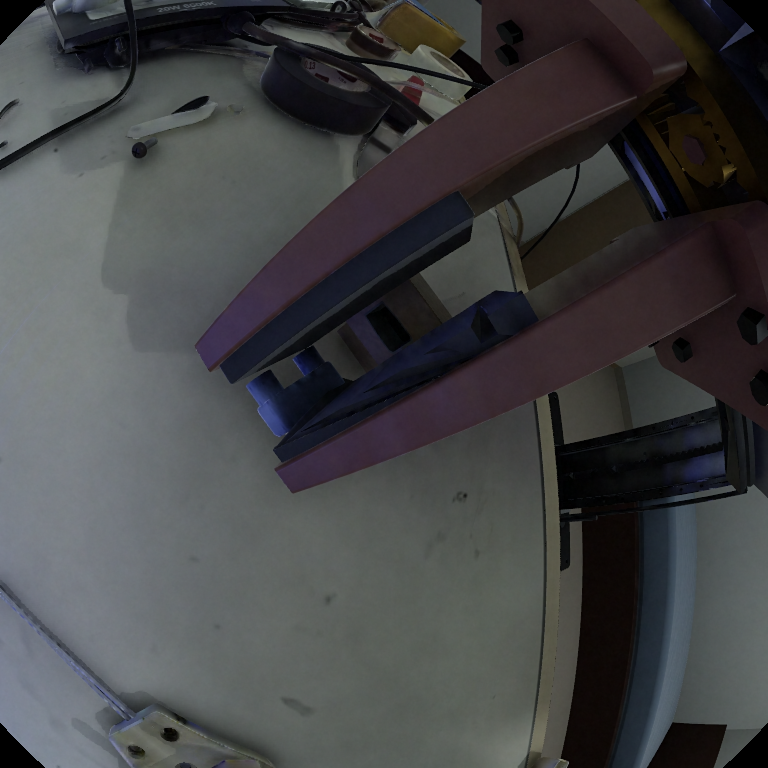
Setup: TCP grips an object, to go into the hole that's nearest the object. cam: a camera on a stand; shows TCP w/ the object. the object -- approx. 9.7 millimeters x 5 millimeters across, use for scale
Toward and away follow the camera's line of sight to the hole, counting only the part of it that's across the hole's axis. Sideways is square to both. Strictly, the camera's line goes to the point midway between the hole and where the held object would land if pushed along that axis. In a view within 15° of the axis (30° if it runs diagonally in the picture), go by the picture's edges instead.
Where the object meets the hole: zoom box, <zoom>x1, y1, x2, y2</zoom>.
<zoom>240, 250, 450, 460</zoom>
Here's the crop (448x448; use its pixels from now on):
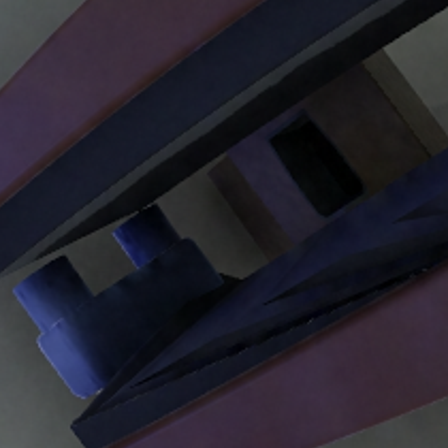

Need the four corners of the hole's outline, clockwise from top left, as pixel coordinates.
(265, 142), (306, 109), (367, 191), (324, 221)

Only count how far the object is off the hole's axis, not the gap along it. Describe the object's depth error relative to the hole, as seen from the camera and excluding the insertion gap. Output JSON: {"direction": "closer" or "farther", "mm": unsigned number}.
{"direction": "farther", "mm": 8.2}

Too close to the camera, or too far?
Too far.

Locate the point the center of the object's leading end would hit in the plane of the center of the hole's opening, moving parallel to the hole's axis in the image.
(257, 205)

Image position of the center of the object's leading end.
(184, 251)

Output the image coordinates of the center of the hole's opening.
(315, 166)

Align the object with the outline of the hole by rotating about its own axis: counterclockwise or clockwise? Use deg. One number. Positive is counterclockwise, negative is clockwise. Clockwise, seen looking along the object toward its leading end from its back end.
+2

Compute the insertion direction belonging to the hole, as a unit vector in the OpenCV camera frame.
[0.30, -0.32, 0.90]

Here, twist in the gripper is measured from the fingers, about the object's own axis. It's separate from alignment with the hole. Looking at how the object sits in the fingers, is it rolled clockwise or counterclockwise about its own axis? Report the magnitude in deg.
Counterclockwise, 3°

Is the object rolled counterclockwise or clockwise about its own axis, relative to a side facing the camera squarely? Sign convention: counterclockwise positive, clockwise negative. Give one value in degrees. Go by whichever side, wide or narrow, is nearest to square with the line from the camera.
+2

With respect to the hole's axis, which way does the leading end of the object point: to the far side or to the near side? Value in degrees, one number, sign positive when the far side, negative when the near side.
-7

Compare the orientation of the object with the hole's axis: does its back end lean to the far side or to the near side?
Far side
